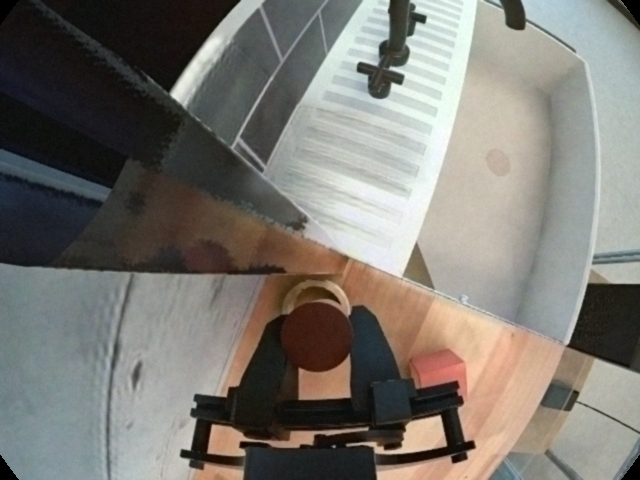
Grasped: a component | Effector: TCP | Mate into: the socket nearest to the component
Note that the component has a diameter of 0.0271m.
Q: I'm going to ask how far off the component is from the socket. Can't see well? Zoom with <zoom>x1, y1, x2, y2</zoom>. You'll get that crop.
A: <zoom>230, 240, 390, 400</zoom>
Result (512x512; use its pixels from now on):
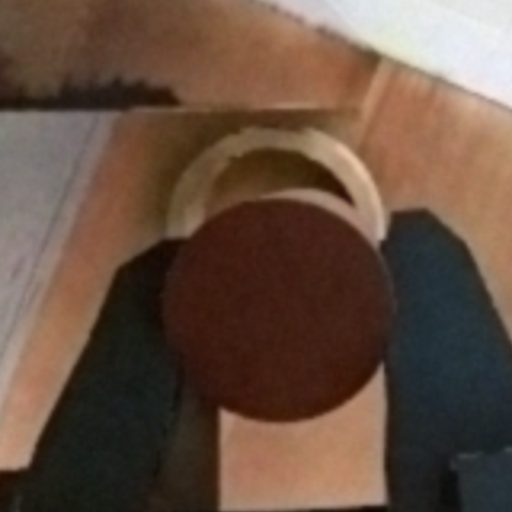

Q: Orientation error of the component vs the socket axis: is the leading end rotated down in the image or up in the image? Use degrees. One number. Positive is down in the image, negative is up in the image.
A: 6

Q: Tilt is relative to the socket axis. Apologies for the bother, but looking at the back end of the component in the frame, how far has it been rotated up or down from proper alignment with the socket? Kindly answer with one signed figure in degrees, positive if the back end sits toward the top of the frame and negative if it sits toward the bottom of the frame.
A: +6°

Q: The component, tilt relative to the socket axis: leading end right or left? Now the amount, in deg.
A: Left, 3°

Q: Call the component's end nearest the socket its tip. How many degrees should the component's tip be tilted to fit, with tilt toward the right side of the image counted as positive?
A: 3°

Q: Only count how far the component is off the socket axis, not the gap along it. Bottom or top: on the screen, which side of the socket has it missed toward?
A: bottom

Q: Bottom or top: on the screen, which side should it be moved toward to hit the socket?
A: top

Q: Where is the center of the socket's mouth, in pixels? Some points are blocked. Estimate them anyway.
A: (271, 235)

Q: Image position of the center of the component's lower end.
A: (301, 265)

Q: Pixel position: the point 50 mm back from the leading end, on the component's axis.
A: (277, 312)

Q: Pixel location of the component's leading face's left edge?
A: (224, 263)

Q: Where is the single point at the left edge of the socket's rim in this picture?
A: (184, 232)

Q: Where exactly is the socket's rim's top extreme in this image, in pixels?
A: (271, 148)

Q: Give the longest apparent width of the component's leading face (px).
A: 156 px

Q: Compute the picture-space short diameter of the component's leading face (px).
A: 151 px

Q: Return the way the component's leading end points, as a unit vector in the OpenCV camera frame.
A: [0.07, 0.20, 0.98]

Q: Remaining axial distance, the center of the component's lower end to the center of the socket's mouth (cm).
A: Can't tell exactly when looking along the axis: about 0.20 to 1.90 cm. A side view would help.

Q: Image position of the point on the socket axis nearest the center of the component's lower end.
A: (262, 245)

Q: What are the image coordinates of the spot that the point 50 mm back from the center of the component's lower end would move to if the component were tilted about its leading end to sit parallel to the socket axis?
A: (252, 351)

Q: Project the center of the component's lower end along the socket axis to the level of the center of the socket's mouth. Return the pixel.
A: (307, 255)
